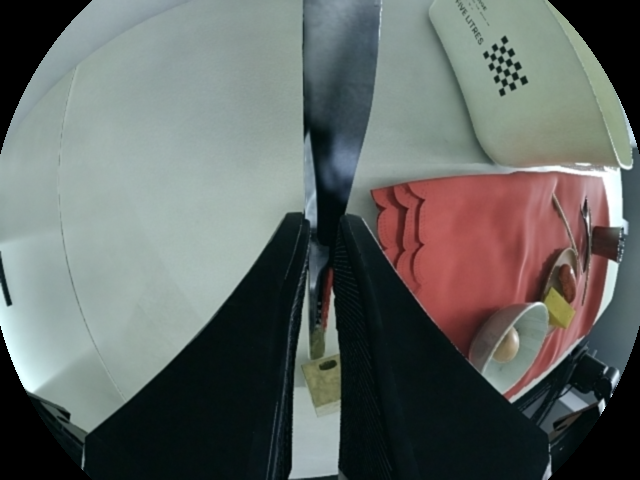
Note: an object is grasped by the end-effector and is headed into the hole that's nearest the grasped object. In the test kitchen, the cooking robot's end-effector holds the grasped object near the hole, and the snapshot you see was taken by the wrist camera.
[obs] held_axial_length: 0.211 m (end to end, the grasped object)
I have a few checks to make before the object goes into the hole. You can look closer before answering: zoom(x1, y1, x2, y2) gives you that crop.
zoom(280, 300, 380, 400)
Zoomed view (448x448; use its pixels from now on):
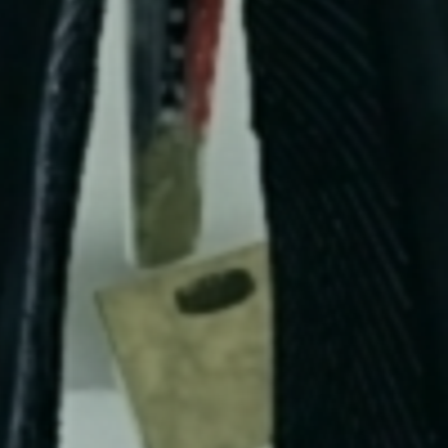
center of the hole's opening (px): [215, 292]
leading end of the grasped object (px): [163, 256]
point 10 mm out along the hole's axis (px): [215, 269]
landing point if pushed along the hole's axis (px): [167, 309]

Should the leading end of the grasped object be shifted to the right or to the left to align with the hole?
right

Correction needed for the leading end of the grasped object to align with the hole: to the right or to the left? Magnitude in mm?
right, 8 mm

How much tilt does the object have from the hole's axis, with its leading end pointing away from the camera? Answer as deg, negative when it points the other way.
7.4

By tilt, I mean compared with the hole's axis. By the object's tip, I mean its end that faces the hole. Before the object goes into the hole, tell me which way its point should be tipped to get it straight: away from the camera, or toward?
Toward

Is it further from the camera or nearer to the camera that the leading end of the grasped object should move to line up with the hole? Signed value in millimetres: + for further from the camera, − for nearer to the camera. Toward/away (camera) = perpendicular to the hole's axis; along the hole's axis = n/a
3

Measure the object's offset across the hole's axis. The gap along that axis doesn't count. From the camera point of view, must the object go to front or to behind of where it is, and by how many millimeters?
To behind, 3 mm

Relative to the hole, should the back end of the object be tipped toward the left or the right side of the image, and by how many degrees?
Toward the left side, 2.9 degrees
